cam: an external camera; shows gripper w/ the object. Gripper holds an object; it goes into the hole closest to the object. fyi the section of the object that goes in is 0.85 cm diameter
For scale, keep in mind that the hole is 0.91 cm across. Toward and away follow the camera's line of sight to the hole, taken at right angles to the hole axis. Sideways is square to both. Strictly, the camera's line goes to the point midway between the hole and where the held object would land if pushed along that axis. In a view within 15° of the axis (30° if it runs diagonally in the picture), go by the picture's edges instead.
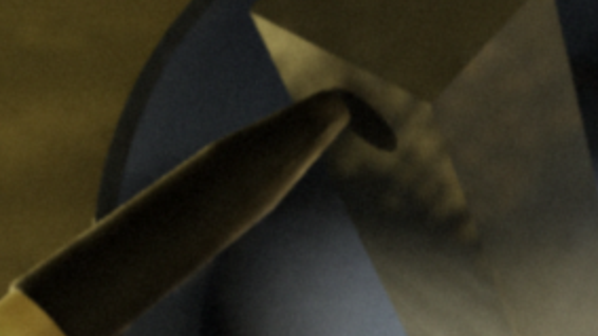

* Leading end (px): x=336, y=104
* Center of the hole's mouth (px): x=362, y=120
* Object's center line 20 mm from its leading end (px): x=175, y=227
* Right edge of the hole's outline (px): x=395, y=150
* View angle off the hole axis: 70°
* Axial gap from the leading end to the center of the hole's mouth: 1.5 mm
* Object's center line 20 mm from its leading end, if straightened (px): x=193, y=250
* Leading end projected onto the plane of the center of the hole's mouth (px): x=346, y=94
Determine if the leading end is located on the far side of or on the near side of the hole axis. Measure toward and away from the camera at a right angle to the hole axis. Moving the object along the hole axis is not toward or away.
Near side
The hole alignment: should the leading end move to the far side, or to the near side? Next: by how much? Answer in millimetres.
2.3 mm to the far side
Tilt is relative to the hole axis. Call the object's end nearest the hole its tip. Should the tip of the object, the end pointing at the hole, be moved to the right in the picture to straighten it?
No
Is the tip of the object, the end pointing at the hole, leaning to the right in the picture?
Yes
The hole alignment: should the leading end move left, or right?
Right
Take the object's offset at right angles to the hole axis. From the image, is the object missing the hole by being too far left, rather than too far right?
Yes
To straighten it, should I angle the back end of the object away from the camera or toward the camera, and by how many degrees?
Away from the camera, 5 degrees
